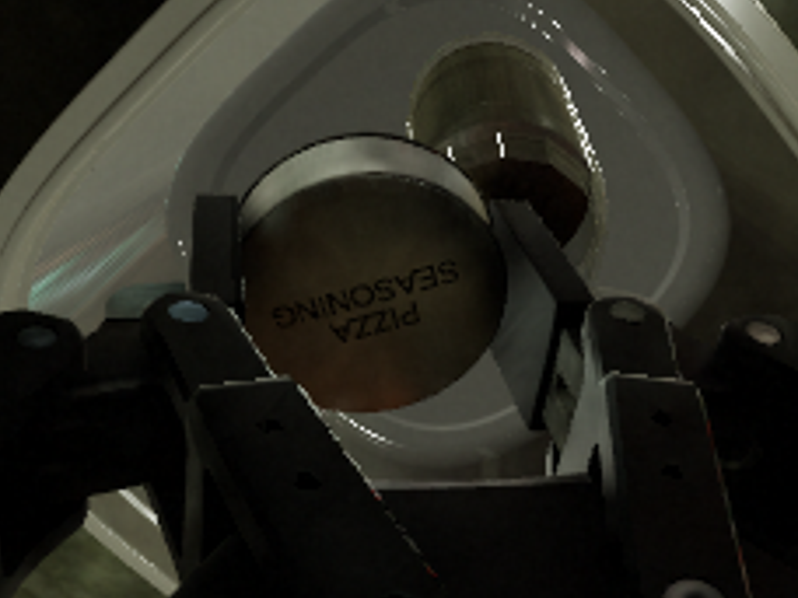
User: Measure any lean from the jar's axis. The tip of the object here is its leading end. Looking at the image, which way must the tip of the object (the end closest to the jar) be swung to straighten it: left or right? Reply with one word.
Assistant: right

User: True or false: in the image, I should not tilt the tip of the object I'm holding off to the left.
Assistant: True

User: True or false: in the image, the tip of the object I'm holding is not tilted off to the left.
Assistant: False

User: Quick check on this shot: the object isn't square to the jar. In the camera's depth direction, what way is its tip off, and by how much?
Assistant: Toward the camera, 4°

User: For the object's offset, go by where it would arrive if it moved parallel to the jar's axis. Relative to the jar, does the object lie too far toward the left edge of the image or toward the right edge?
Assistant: It lies too far toward the left edge.

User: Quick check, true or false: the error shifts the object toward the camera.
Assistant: True

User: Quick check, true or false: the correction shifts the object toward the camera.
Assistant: False
